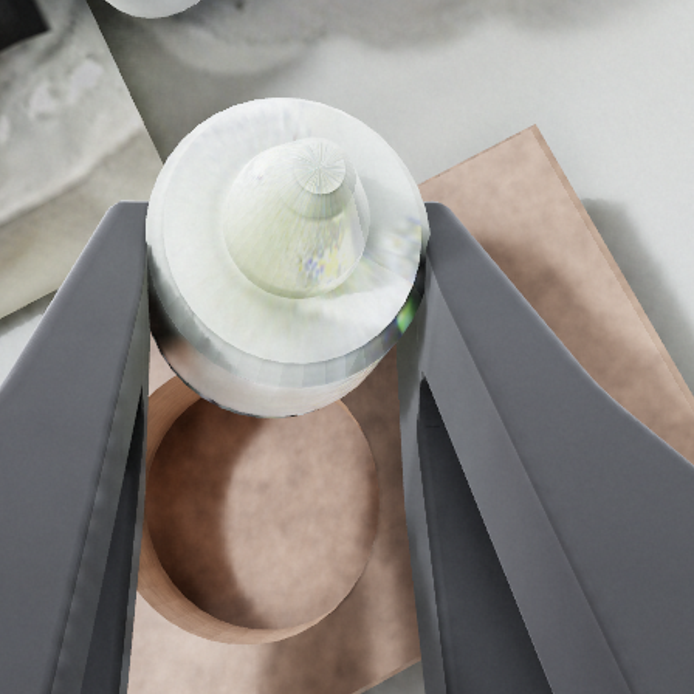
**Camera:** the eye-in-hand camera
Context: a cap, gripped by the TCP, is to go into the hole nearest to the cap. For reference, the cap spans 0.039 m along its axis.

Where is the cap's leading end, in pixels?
[267, 290]
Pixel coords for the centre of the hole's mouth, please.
[242, 497]
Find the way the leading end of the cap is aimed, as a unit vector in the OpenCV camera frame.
[-0.11, 0.38, 0.92]
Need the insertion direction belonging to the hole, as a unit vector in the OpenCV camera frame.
[0.05, 0.32, 0.95]
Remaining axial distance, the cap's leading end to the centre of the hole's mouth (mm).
Hard to tell when looking along the axis: about 20 to 38 mm. A side view would help.
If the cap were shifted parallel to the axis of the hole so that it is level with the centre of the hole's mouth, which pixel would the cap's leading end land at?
[289, 326]
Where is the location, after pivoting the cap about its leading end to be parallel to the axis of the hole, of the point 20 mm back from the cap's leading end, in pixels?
[243, 251]
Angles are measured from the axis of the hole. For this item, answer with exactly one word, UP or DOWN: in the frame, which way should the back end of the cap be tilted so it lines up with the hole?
DOWN
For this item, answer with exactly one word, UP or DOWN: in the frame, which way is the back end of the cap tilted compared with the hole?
UP
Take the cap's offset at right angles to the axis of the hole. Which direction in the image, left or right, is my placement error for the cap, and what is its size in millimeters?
Right, 4.7 mm
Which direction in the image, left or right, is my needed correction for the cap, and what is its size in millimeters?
Left, 4.7 mm
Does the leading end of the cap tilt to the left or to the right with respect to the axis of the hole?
Left
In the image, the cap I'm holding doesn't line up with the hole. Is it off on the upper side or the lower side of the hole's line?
upper
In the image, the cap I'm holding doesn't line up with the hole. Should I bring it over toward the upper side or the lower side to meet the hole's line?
lower
